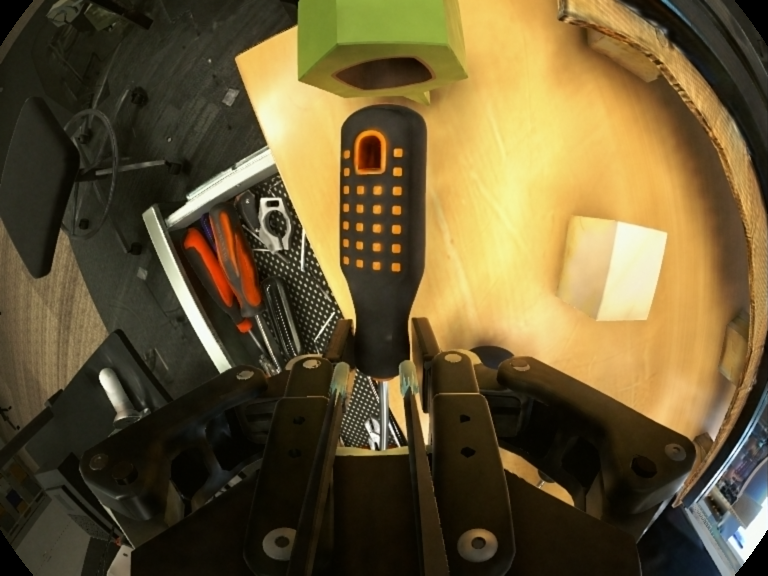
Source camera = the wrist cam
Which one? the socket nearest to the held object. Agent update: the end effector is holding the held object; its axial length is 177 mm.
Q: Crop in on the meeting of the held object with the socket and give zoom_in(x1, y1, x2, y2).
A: zoom_in(230, 0, 600, 370)
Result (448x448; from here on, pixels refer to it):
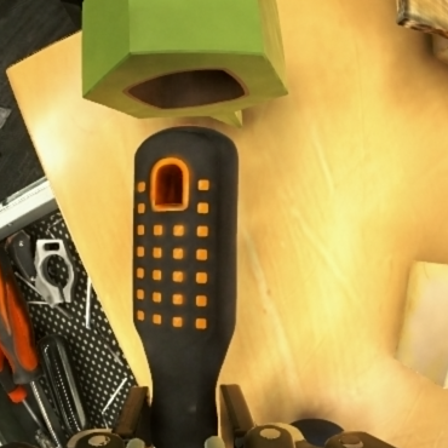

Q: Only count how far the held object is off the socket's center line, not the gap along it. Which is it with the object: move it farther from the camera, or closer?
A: Move it farther from the camera, 2.7 mm.

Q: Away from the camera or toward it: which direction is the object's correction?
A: Away from the camera.

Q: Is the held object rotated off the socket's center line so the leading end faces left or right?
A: Right
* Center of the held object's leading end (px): (188, 127)
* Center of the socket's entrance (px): (187, 91)
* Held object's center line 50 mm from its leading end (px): (187, 287)
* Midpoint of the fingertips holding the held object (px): (185, 409)
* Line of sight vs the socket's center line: 69°
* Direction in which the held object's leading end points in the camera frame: [0.01, -0.96, -0.28]
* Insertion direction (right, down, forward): [-0.05, -0.95, -0.30]
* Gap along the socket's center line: 13.3 mm
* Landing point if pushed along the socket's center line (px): (186, 88)
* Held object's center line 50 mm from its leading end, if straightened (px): (197, 287)
